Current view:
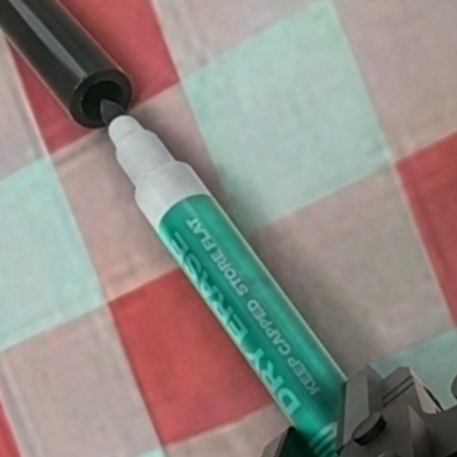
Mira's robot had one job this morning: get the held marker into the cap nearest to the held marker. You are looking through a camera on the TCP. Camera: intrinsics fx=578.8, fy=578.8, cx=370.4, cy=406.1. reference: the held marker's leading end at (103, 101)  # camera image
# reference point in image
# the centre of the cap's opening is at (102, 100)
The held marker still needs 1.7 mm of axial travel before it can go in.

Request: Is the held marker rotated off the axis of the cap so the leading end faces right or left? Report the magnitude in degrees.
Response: 4.3° right
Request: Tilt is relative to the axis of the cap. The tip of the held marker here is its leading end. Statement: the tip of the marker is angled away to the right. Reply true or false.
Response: true
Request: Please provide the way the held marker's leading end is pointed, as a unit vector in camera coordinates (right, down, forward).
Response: [-0.59, -0.80, 0.14]
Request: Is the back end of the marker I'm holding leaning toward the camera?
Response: Yes.
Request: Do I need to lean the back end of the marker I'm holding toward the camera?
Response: No.
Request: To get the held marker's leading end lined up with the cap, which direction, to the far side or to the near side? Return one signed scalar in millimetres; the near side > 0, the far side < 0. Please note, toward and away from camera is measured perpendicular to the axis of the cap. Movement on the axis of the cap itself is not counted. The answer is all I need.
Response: -2
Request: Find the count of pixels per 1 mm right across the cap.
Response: 4.2
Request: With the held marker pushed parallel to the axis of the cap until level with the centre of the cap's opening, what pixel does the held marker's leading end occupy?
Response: (99, 96)
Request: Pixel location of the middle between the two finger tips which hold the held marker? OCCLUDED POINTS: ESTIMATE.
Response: (349, 451)
